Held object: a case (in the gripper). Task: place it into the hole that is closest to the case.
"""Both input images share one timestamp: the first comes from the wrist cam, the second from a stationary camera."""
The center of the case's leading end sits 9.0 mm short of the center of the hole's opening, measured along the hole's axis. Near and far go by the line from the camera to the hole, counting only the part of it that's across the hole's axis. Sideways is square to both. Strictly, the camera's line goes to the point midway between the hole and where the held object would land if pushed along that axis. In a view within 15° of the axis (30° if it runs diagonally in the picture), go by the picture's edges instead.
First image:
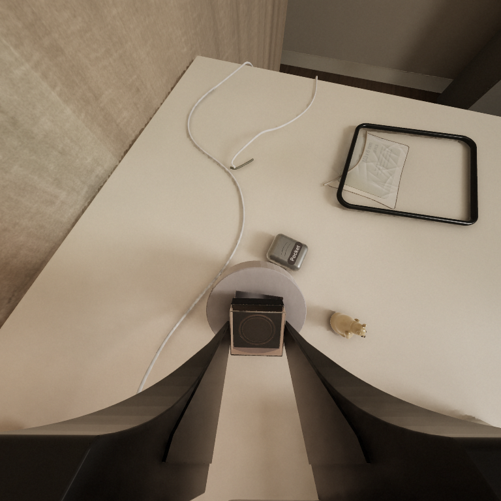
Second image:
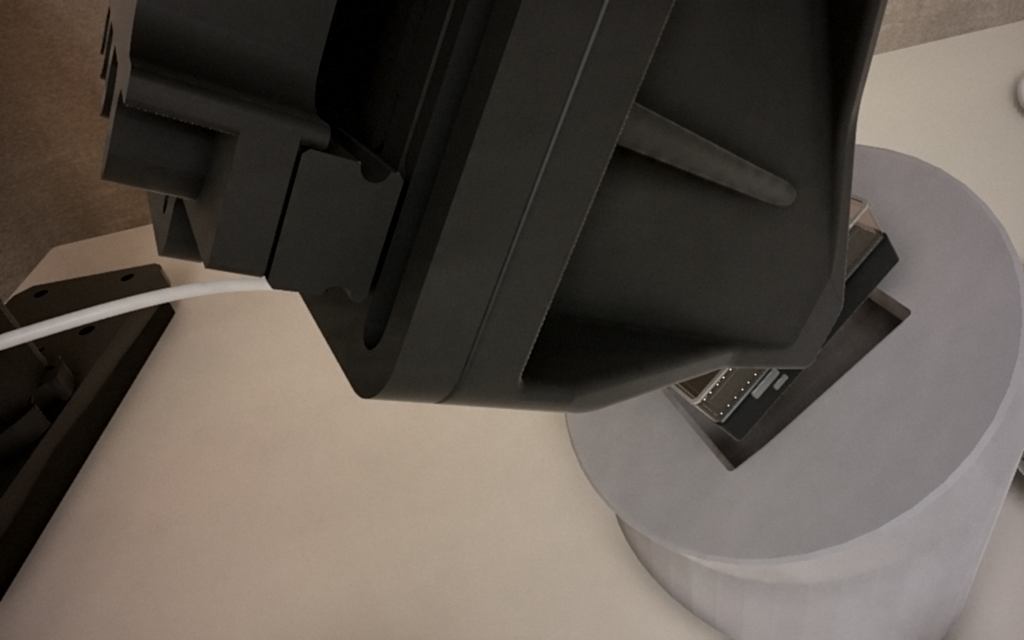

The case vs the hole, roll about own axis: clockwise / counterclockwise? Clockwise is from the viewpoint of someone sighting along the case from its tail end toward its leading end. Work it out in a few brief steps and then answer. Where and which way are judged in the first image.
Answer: Across its leading end, its midline runs from [232, 318] to [280, 319]
Matched to the hole, that would run from [232, 315] to [280, 322]
So it's rolled about 8° counterclockwise
Final answer: counterclockwise
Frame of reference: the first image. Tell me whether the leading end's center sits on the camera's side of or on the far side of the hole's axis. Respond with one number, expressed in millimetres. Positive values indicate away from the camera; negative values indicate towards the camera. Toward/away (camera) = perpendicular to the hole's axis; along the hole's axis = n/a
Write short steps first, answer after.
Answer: The first image: leading end at [256, 318], hole at [256, 314]
The second image: leading end at [736, 301], hole at [745, 329]
Let g be the gap along the axis, d the offset away from the first image's camera, and s the offset to the right in the first image
s ≈ 0.5 mm
In the first image it looks 3.7 mm out along the axis: 0.61 g + 0.8 d = 3.7
In the second image it looks 2.2 mm across the axis (right is positive): -0.97 d + 0.24 s = 2.2
Solving: g = 8.9 mm, d = -2.1 mm
Final answer: -2.1
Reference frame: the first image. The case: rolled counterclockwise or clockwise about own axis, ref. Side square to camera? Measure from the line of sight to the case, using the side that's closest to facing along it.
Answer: clockwise
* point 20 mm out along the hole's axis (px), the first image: [256, 330]
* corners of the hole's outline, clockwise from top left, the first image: [235, 290], [283, 297], [274, 336], [230, 330]
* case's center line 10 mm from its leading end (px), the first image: [256, 327]
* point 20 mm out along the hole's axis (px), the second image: [701, 281]
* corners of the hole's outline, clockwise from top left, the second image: [619, 340], [757, 207], [915, 313], [731, 475]
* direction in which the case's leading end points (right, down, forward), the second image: [0.63, 0.45, 0.63]
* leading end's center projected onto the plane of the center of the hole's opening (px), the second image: [754, 321]
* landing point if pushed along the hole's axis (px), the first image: [256, 312]
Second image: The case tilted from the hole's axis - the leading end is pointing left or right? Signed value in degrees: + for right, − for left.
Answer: 0
